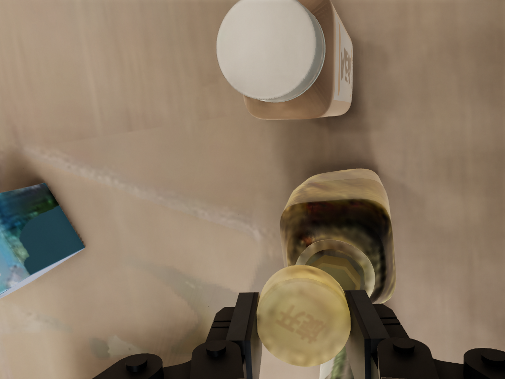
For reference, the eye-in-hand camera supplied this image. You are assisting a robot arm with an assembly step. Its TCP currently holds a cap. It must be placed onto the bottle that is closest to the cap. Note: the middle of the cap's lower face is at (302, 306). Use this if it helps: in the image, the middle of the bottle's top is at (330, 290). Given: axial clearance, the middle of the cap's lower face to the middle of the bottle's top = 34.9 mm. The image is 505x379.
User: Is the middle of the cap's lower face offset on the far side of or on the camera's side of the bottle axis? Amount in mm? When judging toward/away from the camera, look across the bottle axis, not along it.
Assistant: Camera's side, 6.7 mm
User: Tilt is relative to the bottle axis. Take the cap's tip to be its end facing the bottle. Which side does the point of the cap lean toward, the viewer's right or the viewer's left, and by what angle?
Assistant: The viewer's left, 9°
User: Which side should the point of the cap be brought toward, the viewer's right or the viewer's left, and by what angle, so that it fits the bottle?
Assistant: The viewer's right, 9°
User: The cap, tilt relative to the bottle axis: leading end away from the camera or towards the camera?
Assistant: Away
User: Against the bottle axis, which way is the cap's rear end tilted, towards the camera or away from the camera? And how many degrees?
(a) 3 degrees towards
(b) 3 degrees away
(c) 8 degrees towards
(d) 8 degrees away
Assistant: c
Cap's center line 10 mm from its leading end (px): (304, 316)
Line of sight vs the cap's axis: 19 degrees
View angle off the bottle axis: 23 degrees
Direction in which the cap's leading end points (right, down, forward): [0.06, -0.07, 1.00]
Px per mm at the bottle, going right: 2.5
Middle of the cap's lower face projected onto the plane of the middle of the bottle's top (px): (312, 270)
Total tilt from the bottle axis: 12 degrees
